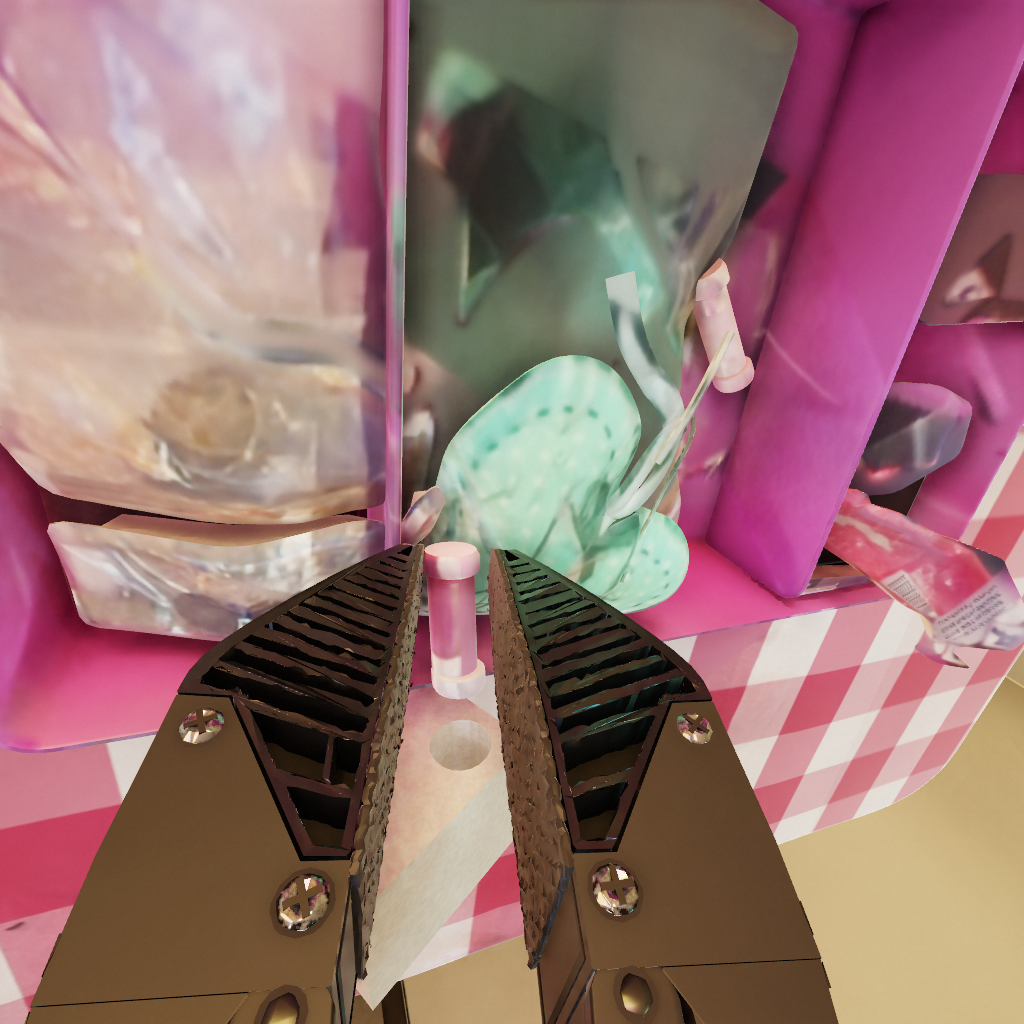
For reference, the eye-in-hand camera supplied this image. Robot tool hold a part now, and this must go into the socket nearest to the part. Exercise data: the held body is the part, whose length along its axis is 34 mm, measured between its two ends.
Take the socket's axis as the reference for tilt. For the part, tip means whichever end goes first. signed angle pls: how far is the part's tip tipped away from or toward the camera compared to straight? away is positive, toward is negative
-13.6°
